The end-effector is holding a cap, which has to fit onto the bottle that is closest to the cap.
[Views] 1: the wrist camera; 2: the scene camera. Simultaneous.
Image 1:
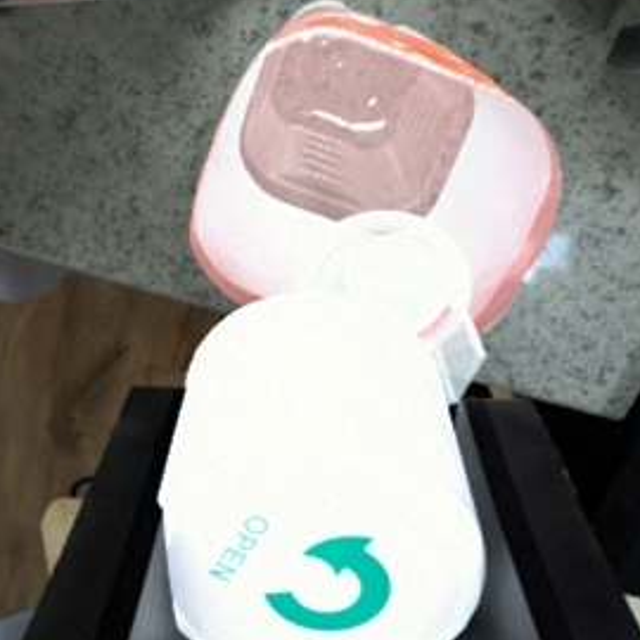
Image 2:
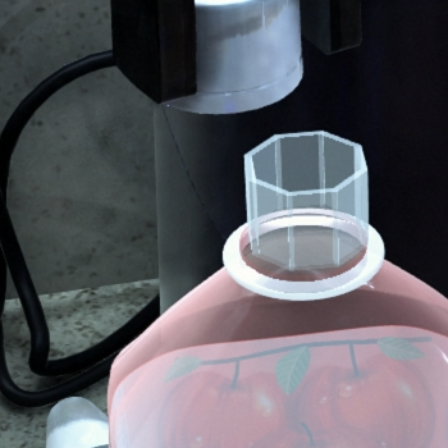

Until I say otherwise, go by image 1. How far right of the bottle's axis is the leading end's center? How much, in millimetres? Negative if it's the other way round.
-13.0
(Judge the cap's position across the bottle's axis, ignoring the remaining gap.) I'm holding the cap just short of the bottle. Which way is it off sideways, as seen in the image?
Left.
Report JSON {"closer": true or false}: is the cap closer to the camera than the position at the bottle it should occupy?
{"closer": true}
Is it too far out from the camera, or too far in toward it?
Too far in toward the camera, 8.5 mm.
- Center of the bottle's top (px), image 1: x=403, y=354
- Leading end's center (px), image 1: x=312, y=400
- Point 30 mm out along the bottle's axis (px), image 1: x=438, y=515
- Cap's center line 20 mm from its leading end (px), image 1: x=310, y=547
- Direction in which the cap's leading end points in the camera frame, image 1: [0.06, -0.33, 0.94]
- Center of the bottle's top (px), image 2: x=306, y=162
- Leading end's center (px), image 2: x=222, y=75
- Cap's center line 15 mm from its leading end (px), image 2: x=219, y=6
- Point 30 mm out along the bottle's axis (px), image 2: x=302, y=27
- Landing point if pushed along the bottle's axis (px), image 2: x=227, y=165
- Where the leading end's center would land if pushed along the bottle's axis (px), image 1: x=315, y=313
